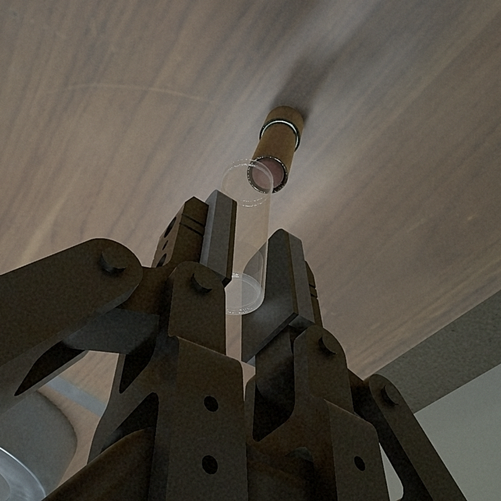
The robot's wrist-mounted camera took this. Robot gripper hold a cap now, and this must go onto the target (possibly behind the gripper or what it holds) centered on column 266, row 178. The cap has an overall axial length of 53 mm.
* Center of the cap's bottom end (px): (247, 180)
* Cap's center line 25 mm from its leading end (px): (241, 228)
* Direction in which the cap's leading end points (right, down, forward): [0.07, -0.70, 0.72]
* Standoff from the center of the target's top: 0.0038 m
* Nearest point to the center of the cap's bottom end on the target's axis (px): (264, 183)
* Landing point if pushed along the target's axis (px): (249, 176)
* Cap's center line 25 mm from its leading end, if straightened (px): (233, 214)
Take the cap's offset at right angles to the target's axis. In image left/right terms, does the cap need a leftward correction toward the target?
No
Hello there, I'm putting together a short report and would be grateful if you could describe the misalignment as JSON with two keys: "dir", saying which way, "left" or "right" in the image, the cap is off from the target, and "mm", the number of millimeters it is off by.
{"dir": "left", "mm": 5.9}
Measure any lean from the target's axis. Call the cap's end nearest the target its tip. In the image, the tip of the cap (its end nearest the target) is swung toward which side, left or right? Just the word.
left
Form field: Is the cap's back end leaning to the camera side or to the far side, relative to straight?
The back end leans 9° to the far side.
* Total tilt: 12°
